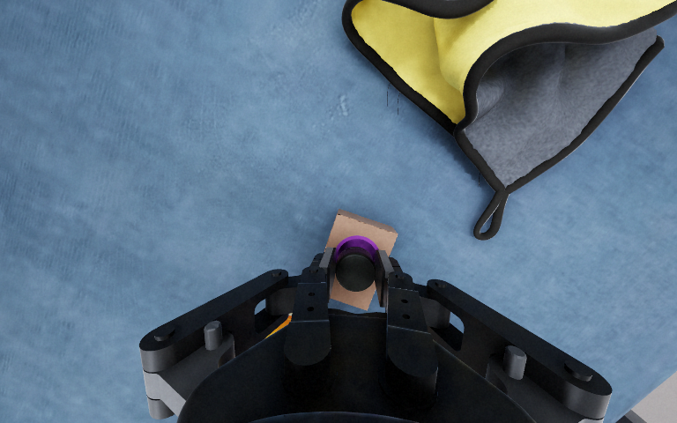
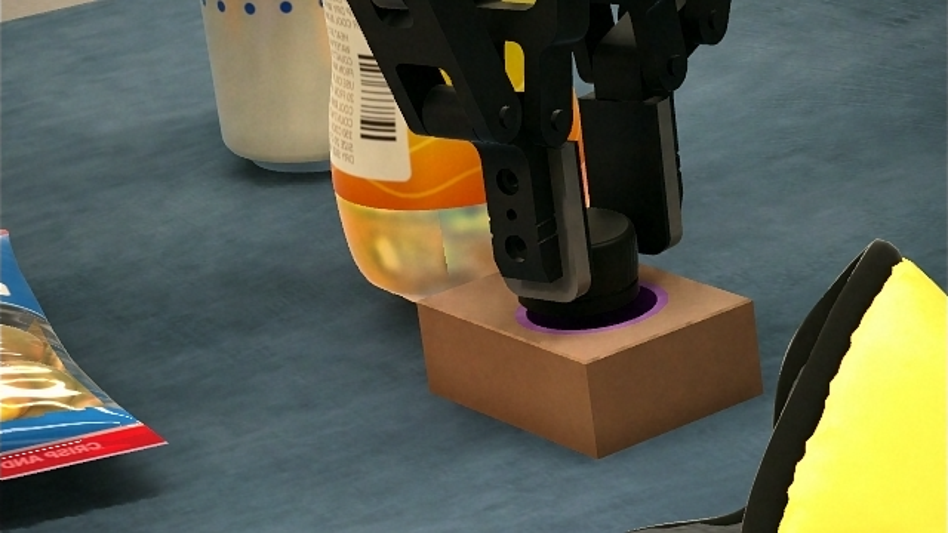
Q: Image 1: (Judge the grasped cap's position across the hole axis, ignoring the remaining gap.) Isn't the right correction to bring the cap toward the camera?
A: Yes
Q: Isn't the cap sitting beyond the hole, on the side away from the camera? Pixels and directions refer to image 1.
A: Yes
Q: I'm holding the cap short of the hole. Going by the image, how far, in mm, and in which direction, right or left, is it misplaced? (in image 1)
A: 1.7 mm, left
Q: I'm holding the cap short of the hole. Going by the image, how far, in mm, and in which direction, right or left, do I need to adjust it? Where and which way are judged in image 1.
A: 1.7 mm, right
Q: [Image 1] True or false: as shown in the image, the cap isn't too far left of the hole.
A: False
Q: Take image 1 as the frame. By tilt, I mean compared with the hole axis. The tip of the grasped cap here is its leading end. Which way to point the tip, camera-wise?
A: Toward the camera.
